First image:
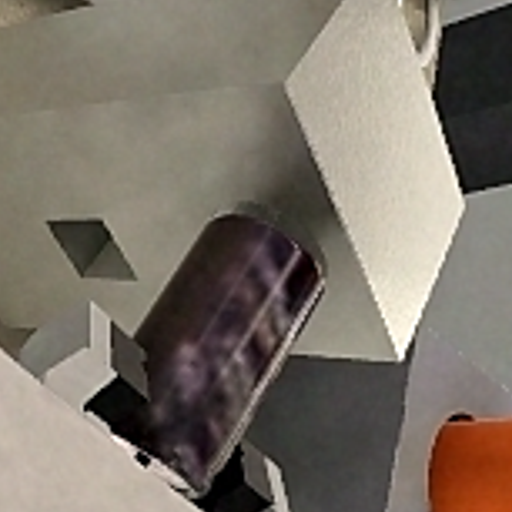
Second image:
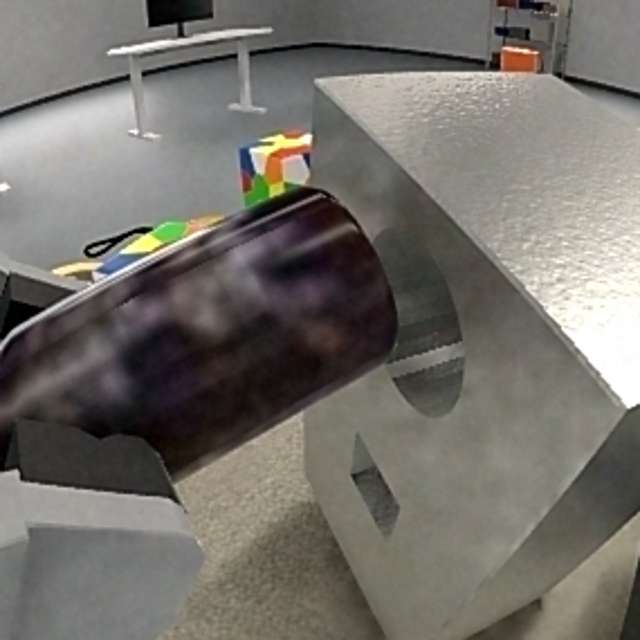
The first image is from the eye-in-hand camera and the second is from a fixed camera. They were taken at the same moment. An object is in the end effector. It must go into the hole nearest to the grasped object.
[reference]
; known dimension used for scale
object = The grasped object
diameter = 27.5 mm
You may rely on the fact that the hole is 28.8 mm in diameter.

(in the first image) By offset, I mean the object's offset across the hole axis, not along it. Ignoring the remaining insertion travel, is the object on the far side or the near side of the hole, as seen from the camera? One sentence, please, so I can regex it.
It is on the near side.

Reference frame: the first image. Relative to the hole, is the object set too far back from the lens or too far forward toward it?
Too far forward toward the lens, 9.4 mm.

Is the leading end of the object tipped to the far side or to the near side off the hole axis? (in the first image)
Near side

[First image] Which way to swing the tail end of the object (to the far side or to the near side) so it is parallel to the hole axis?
Near side
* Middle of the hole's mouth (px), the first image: [265, 252]
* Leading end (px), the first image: [267, 255]
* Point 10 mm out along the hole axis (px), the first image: [245, 284]
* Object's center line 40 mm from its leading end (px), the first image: [165, 419]
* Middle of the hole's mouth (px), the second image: [408, 324]
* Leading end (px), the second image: [346, 272]
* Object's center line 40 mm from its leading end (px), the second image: [84, 411]
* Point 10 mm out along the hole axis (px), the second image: [345, 342]
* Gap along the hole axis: 7.6 mm
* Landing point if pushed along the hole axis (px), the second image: [394, 261]
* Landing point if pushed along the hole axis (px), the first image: [281, 230]

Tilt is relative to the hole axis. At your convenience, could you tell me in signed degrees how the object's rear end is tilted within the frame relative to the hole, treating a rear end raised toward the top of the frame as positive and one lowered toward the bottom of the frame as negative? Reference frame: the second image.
-12°

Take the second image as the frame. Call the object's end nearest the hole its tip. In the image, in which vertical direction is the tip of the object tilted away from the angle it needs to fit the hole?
Up
